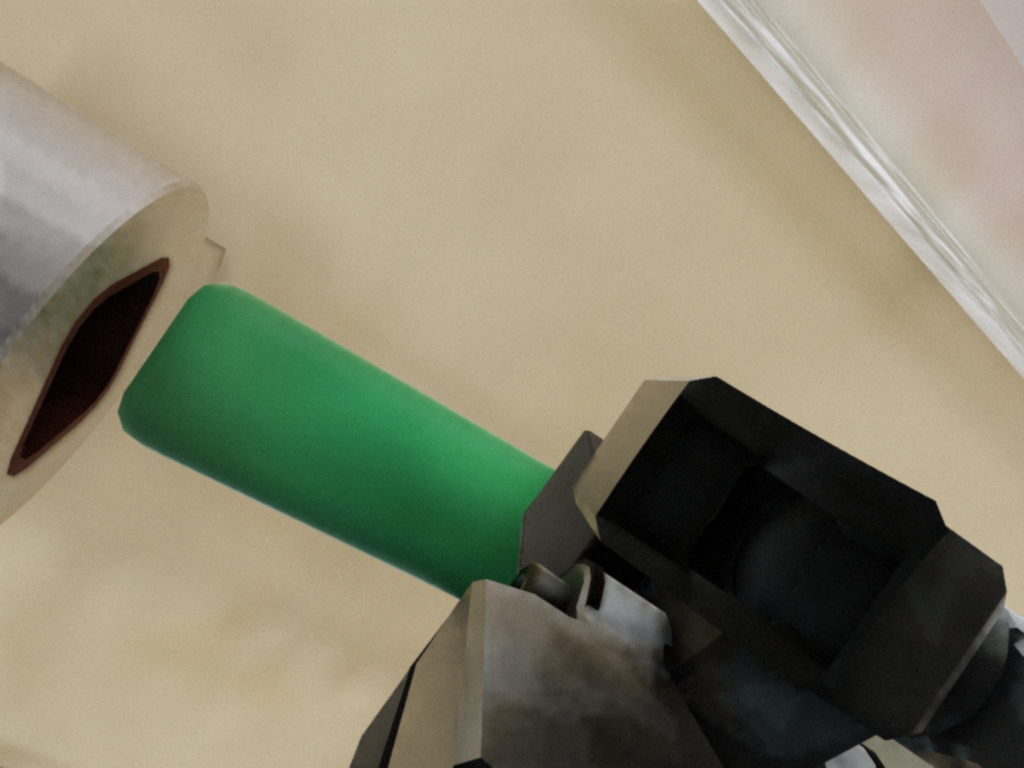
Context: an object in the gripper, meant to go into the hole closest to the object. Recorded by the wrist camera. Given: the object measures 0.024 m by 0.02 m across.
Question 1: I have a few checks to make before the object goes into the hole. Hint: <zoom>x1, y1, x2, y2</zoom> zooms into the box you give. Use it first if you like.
<zoom>0, 50, 620, 670</zoom>
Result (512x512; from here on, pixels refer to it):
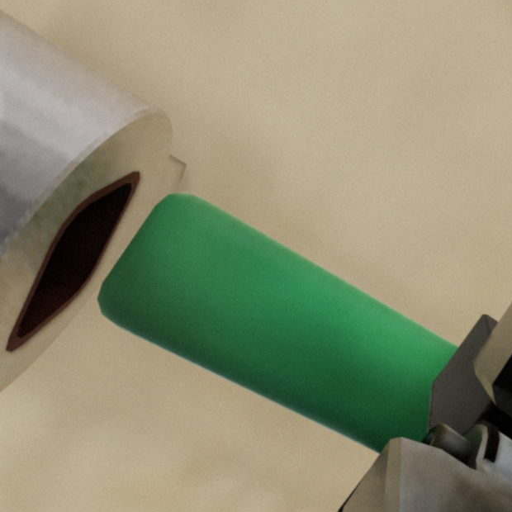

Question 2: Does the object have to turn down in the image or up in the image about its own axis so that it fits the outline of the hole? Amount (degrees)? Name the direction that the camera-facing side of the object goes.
down, 32°

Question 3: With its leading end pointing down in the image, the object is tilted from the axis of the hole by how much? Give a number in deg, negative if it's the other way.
0
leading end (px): (131, 244)
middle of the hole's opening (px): (78, 257)
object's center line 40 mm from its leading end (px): (340, 355)
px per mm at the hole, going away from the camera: 1.7
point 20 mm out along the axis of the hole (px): (196, 316)
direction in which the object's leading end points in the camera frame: [-0.82, -0.50, -0.28]
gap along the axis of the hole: 5 mm
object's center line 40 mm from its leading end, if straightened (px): (339, 354)
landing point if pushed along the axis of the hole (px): (98, 227)
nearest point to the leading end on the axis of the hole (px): (111, 273)
